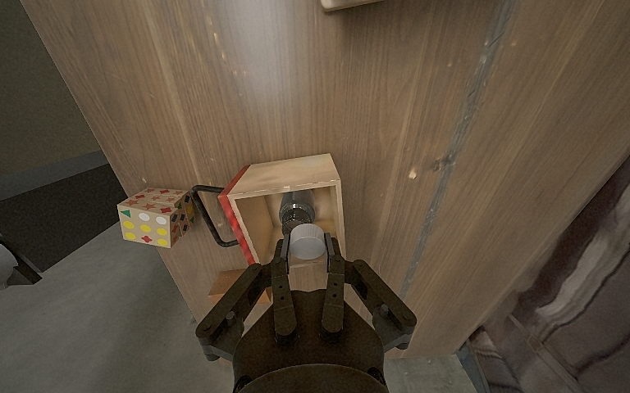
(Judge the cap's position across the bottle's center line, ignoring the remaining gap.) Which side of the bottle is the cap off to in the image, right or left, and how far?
Right, 12.6 mm

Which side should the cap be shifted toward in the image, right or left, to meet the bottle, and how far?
Left, 12.6 mm

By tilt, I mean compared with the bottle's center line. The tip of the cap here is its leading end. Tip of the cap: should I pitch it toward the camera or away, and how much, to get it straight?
Away, 7.7°

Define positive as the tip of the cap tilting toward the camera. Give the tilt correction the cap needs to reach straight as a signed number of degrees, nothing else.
-7.7

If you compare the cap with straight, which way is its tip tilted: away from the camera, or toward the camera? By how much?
Toward the camera, 7.7 degrees
